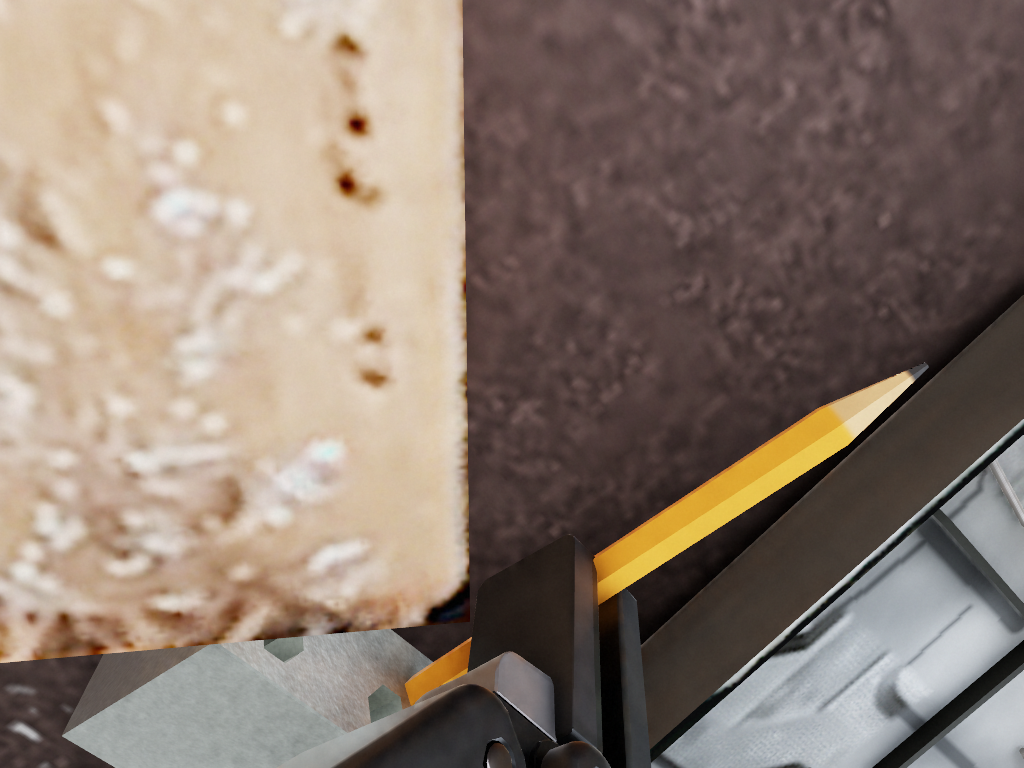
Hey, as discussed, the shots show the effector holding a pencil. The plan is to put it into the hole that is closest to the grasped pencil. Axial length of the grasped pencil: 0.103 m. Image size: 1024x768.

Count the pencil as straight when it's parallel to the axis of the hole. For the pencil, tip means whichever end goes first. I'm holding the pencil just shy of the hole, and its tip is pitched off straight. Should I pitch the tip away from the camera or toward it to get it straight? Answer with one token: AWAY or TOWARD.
AWAY
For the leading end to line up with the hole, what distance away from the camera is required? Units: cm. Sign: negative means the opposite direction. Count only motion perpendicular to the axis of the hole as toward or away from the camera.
-0.67
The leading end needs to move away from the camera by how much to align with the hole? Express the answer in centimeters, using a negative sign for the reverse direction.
-0.67
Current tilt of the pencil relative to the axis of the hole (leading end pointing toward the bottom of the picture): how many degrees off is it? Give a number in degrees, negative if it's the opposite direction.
+6.9
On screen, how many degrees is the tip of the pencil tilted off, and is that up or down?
6.9°, down
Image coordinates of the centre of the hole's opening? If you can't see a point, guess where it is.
(386, 710)
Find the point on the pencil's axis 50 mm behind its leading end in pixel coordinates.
(641, 550)
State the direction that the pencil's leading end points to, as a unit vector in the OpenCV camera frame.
[-0.78, 0.58, 0.23]
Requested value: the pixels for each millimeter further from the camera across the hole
4.2
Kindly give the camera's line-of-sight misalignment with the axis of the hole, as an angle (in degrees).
44.9 degrees
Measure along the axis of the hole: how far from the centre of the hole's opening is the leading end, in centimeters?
0.22 cm
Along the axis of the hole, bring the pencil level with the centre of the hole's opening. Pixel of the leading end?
(410, 699)
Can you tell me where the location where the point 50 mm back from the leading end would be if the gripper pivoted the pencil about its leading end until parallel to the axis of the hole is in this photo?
(640, 592)
